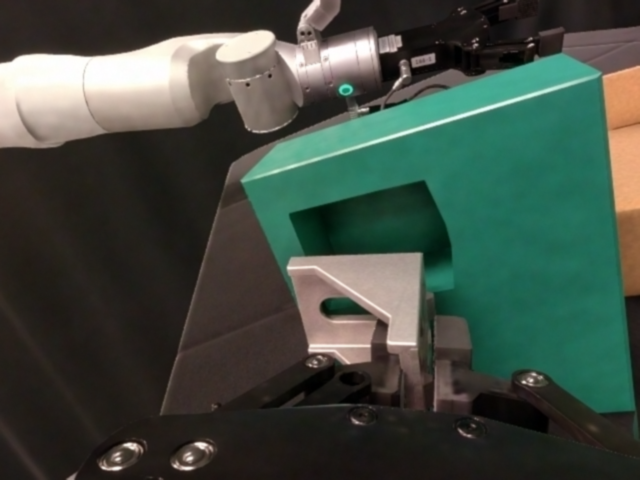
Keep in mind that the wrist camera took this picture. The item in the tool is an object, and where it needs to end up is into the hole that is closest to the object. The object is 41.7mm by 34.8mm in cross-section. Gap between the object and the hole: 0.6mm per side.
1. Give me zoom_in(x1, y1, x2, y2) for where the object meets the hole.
zoom_in(190, 100, 520, 430)
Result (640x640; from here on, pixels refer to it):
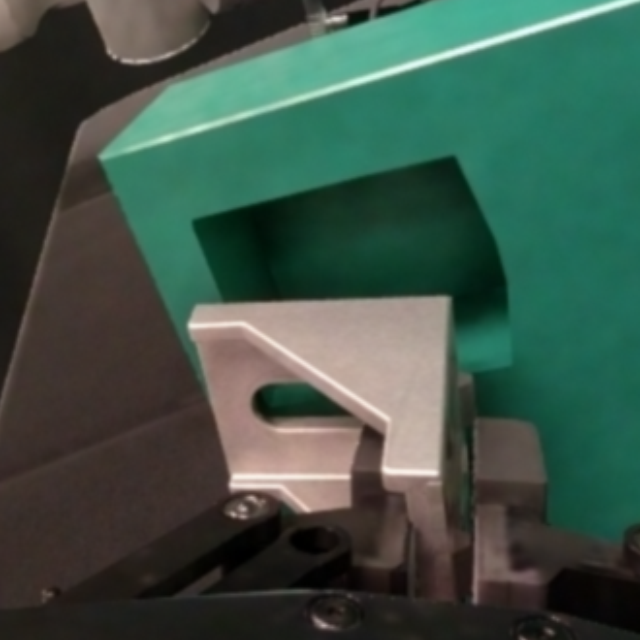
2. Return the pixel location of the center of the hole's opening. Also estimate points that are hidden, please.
(358, 292)
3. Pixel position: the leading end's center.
(339, 383)
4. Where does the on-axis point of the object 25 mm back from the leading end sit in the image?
(315, 490)
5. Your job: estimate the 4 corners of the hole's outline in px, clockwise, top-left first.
(188, 220), (470, 147), (529, 364), (268, 408)
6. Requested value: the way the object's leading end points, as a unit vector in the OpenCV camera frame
[0.22, -0.48, 0.85]
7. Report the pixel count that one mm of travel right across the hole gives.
6.6
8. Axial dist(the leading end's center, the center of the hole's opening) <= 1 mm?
yes
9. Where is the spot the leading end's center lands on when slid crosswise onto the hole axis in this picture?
(358, 293)
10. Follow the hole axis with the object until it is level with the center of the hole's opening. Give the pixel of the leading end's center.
(339, 381)
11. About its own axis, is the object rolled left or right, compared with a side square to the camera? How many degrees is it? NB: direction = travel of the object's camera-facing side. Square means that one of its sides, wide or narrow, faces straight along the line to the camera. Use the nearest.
left, 19°
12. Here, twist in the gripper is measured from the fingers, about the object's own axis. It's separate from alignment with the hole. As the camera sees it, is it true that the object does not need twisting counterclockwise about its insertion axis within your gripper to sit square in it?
Yes
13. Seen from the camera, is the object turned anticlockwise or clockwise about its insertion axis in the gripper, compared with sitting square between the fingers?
Anticlockwise
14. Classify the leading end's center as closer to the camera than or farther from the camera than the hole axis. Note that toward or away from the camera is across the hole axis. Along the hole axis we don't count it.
farther
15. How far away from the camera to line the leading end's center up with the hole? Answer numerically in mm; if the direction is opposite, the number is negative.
-17.1
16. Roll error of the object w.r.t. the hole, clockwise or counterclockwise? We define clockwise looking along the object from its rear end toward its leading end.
clockwise
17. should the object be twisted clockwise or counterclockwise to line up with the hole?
counterclockwise
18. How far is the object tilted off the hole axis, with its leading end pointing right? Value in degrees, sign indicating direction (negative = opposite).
0
